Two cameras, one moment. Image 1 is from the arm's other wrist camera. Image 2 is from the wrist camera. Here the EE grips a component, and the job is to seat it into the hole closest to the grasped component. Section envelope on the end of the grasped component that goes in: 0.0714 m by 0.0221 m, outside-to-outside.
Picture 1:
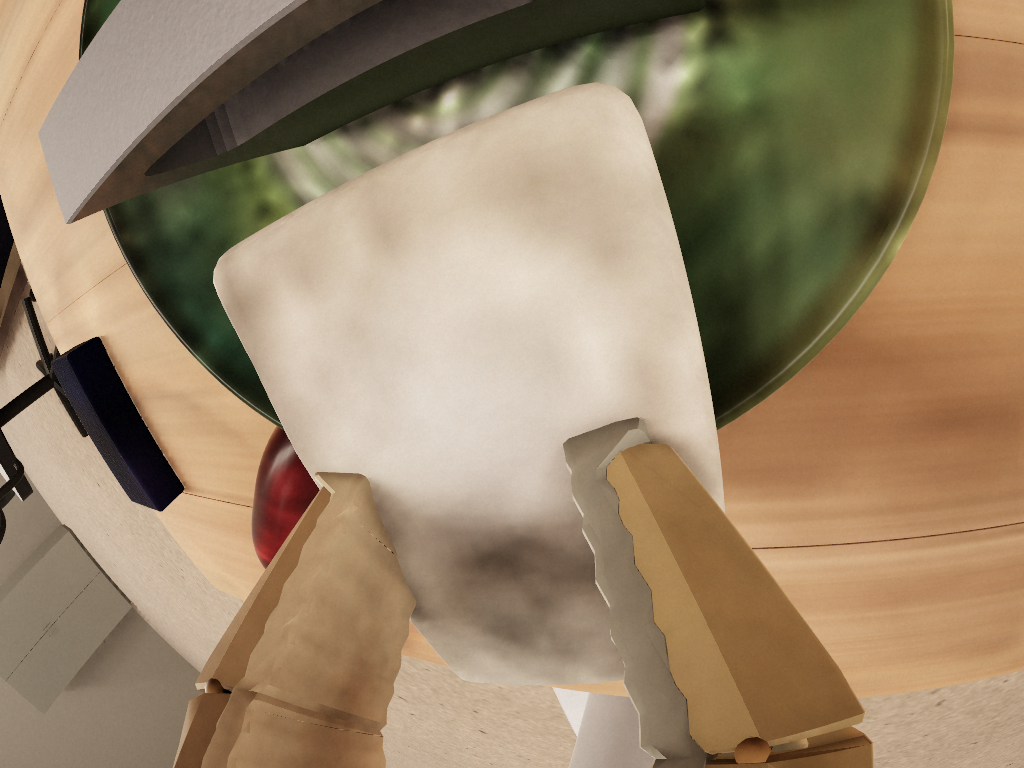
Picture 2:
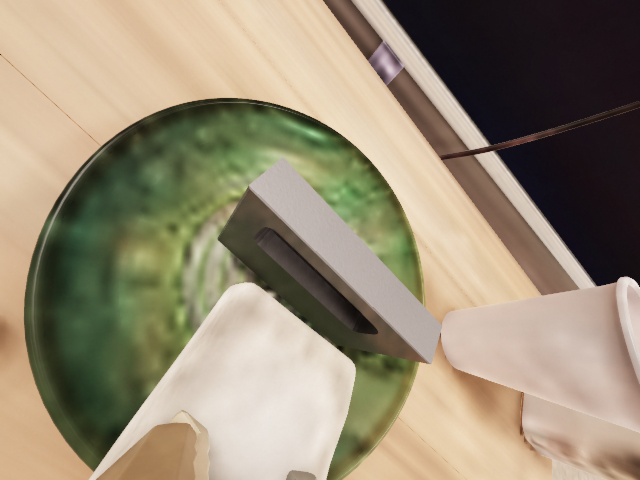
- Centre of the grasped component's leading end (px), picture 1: (388, 165)
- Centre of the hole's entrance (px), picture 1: (310, 77)
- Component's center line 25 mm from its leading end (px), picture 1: (448, 317)
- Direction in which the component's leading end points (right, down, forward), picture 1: [-0.34, -0.88, -0.34]
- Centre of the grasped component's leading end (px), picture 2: (301, 325)
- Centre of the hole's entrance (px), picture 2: (316, 286)
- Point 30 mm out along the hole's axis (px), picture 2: (278, 344)
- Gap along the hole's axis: 17.3 mm
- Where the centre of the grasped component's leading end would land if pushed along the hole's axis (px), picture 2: (321, 294)
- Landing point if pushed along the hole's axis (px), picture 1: (353, 60)
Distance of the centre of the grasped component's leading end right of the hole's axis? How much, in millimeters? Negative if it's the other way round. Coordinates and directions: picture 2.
3.9
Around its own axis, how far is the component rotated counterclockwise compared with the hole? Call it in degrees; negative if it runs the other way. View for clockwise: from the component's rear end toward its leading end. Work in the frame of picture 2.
-7.8
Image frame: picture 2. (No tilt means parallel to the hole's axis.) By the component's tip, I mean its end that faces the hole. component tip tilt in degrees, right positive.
-6.5
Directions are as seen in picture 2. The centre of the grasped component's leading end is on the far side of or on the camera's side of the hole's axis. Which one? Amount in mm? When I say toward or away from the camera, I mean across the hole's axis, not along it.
5.4 mm to the far side
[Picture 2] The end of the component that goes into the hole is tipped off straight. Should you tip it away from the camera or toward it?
toward
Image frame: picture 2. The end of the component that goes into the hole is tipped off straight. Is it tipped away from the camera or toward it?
away
